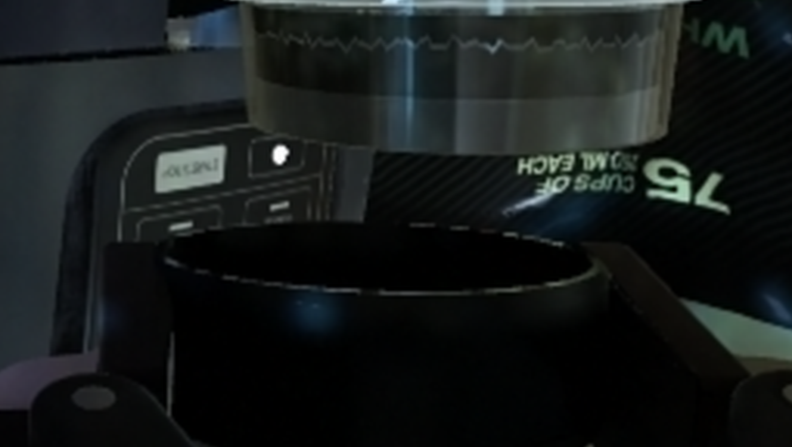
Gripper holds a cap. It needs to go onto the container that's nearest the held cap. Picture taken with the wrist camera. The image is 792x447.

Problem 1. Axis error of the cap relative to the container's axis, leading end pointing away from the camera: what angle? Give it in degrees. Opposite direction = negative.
5
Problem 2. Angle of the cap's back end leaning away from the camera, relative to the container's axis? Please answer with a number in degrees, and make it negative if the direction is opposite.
-5
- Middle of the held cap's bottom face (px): x=371, y=251
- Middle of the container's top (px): x=449, y=121
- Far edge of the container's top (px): x=445, y=97
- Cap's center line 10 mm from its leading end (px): x=370, y=332
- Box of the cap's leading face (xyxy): [149, 220, 606, 295]
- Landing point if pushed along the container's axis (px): x=373, y=120
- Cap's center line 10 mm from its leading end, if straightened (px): x=370, y=330
